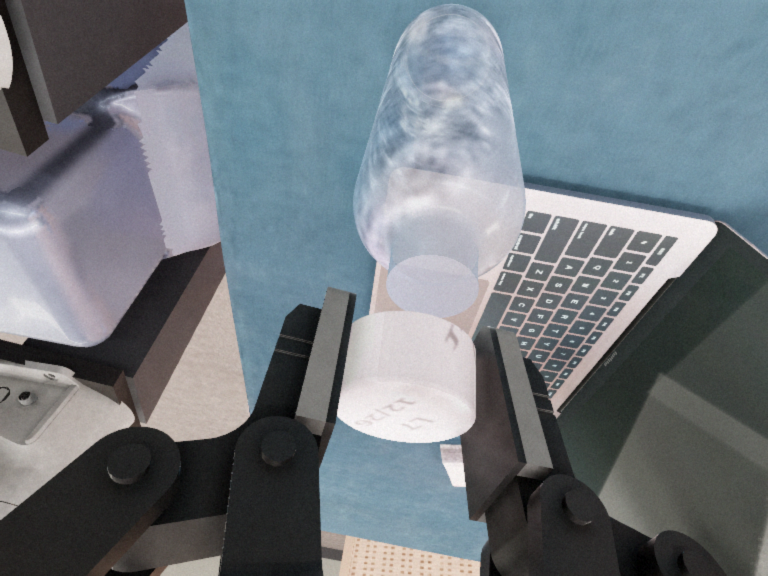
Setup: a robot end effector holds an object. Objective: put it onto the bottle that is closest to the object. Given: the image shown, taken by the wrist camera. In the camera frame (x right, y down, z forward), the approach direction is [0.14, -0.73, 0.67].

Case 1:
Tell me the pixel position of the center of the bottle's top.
x=431, y=288

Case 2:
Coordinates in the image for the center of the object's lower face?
x=407, y=349

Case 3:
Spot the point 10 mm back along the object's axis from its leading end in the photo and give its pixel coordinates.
x=404, y=387

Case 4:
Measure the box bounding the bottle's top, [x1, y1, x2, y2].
[385, 254, 478, 318]

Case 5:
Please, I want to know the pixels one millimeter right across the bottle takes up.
3.6

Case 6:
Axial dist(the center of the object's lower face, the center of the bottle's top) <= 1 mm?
no

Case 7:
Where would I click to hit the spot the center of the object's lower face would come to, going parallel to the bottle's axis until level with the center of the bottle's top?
x=416, y=277

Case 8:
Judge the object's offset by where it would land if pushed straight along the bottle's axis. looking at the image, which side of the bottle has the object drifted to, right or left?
left

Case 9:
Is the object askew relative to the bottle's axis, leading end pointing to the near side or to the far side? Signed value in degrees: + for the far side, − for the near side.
-4.2

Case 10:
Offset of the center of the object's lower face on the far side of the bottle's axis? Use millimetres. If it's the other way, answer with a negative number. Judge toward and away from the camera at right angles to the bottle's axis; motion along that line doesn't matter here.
-4
